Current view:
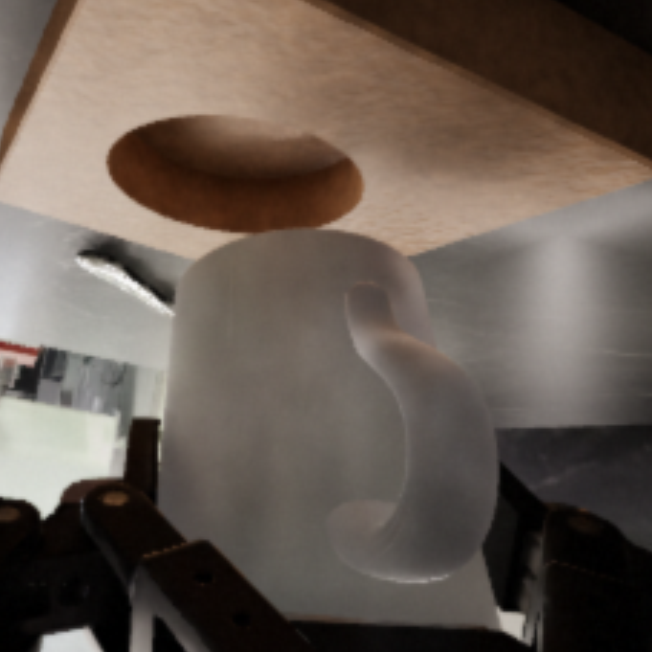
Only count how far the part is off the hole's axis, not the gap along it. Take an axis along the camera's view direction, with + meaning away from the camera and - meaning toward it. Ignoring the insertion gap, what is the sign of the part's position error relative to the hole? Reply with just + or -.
+
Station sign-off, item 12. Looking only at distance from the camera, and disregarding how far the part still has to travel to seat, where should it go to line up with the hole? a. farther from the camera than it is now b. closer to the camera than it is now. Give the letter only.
b
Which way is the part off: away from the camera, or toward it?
away
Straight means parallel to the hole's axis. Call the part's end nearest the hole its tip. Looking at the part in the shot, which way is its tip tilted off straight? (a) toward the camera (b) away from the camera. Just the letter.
b
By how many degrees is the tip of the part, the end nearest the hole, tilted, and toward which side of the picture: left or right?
7° to the left
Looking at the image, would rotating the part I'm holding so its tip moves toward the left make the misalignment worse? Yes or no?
Yes
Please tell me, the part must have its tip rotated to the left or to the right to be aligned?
To the right.
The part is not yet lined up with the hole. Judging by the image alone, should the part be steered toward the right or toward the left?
Toward the left
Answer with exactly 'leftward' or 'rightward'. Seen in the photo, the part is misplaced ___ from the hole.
rightward
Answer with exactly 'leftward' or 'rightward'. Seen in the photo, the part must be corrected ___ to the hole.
leftward
